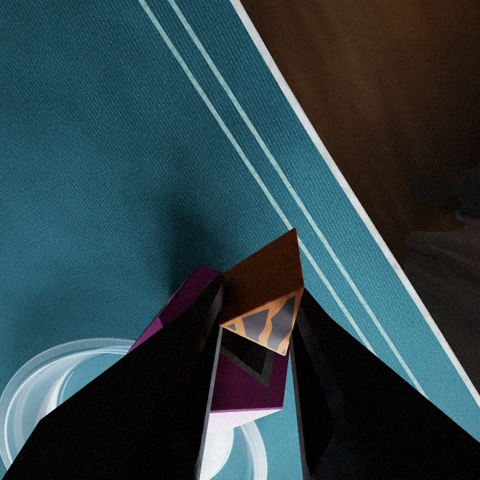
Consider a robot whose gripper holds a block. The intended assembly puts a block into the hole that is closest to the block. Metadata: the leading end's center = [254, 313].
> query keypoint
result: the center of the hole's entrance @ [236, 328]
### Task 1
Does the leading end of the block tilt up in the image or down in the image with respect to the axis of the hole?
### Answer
up
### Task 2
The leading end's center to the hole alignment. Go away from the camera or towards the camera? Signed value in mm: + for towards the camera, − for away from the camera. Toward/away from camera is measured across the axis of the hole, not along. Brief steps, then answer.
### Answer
Leading end at [254, 313], hole at [236, 328]
Gap along the axis ≈ 19.9 mm
Pushed straight in, it lands at [231, 331]
Its miss has a component of 5.8 px towards the camera
Scale that way ≈ 1.41 px/mm
Offset = 5.8 / 1.41 = 4.1 mm
Answer: -4.1
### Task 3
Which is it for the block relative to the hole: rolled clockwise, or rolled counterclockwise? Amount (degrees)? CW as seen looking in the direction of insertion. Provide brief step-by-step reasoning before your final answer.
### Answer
Across its leading end, its midline runs from [253, 342] to [255, 289]
Matched to the hole, that would run from [246, 337] to [261, 294]
So it's rolled about 20° counterclockwise
Answer: counterclockwise, 20°
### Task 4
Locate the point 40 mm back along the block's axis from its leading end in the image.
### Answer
[328, 281]
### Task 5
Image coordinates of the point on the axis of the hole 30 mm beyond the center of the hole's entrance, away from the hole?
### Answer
[272, 300]
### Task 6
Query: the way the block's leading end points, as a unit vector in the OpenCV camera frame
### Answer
[-0.69, 0.48, 0.55]
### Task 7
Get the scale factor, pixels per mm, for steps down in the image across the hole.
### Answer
1.9
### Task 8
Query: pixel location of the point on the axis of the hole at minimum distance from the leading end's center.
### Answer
[259, 310]
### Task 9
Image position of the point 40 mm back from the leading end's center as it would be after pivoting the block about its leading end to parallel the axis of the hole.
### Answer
[316, 266]
